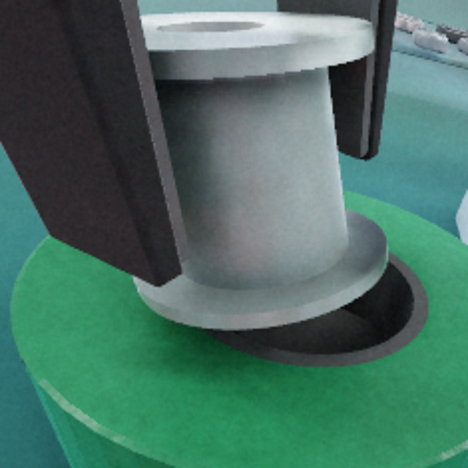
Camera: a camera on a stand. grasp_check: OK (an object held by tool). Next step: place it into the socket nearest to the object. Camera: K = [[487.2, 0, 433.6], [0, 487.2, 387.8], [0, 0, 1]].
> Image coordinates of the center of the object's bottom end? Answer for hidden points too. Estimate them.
x=268, y=261
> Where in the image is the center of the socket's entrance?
x=310, y=283
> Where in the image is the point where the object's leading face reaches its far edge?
x=276, y=214
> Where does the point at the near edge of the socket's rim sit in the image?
x=310, y=354
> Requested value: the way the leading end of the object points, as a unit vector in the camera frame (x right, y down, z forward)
[0.00, 0.75, 0.67]
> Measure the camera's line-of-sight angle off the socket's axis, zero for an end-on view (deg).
56
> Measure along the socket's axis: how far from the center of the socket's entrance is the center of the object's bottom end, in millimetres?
10.6 mm
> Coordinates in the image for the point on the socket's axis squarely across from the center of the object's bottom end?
x=314, y=244
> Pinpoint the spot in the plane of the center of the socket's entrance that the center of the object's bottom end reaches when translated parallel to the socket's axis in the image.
x=268, y=302
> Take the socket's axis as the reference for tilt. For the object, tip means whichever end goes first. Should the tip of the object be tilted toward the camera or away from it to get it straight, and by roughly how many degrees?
Away from the camera, 5°
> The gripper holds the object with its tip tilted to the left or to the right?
The tip is tilted to the right.
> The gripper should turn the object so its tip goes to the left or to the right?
So the tip goes to the left.
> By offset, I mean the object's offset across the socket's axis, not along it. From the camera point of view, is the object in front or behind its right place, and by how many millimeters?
In front, 9.2 mm
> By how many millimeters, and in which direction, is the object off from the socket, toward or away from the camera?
9.2 mm toward the camera
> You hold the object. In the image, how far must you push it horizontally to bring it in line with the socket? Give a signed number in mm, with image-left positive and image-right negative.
-9.3 mm
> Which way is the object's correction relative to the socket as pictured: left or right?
Right
